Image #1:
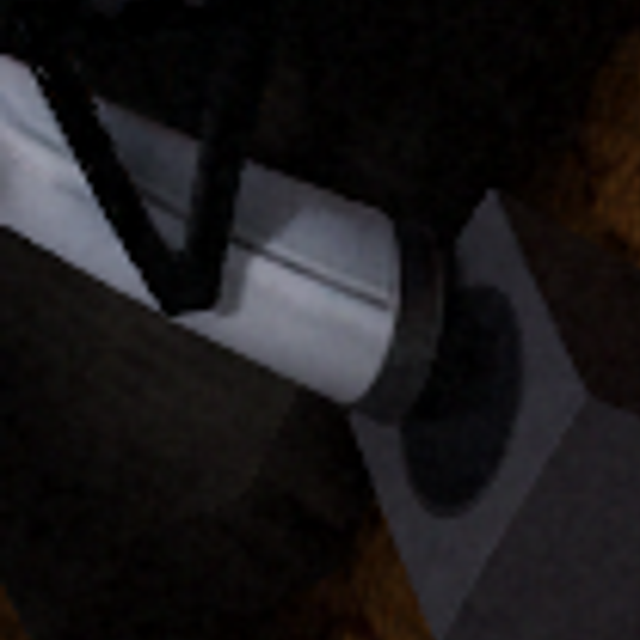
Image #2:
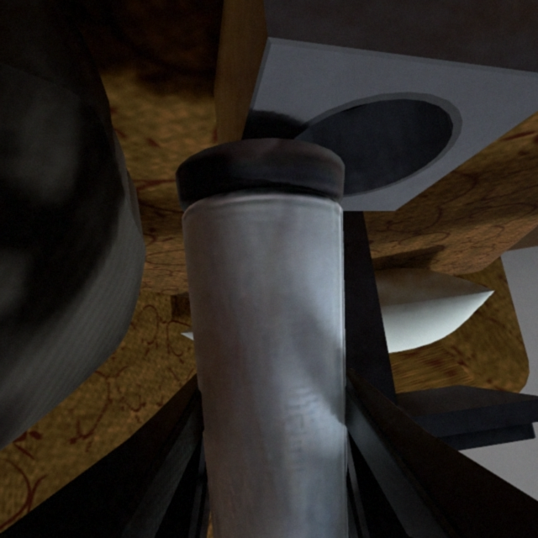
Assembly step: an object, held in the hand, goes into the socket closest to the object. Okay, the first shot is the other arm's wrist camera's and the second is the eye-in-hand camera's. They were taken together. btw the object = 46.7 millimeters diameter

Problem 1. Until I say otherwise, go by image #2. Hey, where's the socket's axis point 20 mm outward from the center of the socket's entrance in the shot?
(372, 222)
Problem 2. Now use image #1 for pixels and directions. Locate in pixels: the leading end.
(399, 323)
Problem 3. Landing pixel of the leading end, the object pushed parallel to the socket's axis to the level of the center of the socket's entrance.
(416, 331)
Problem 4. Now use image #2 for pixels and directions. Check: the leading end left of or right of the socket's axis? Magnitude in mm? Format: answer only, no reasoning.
Left, 29 mm
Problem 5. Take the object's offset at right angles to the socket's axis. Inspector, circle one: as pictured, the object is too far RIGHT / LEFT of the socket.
Left
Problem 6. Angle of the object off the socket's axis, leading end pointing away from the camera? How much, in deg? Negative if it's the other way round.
-5
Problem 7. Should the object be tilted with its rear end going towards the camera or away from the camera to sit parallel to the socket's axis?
Towards
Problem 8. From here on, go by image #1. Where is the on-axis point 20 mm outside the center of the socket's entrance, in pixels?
(390, 365)
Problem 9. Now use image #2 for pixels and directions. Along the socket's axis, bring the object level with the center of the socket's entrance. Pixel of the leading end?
(259, 164)
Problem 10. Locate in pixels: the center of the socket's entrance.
(361, 158)
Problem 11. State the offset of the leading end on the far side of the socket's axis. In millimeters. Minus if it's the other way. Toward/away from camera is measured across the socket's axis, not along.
-8
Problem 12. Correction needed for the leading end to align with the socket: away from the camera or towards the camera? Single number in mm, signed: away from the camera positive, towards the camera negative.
8
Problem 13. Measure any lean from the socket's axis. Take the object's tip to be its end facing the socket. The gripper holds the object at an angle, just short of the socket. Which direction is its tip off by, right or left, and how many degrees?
Right, 3 degrees
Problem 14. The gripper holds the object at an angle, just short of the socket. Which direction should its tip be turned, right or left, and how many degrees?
Left, 3 degrees
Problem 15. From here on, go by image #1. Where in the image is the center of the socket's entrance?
(460, 399)
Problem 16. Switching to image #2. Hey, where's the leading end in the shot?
(260, 180)
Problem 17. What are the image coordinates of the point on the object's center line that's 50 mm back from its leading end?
(272, 361)
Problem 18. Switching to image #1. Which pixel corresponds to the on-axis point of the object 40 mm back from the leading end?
(255, 260)
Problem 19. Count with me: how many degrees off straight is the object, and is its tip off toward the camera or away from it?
3 degrees, toward the camera.
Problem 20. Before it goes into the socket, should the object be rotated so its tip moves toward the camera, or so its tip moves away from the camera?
It should be rotated so its tip moves away from the camera.
